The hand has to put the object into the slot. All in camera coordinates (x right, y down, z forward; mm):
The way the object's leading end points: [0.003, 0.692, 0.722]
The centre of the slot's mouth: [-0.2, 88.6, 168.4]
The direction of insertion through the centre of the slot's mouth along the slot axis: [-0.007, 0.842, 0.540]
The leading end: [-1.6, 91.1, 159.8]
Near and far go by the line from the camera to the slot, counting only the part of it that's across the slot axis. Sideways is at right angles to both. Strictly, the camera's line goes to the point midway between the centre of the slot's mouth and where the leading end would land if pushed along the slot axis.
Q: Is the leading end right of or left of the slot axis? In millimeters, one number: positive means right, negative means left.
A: -1

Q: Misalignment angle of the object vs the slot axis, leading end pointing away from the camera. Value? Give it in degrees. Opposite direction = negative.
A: +13.5

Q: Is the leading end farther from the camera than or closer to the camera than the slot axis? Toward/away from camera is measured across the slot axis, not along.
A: closer

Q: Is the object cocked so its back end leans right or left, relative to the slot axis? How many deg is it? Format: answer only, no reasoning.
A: left, 0.5 degrees
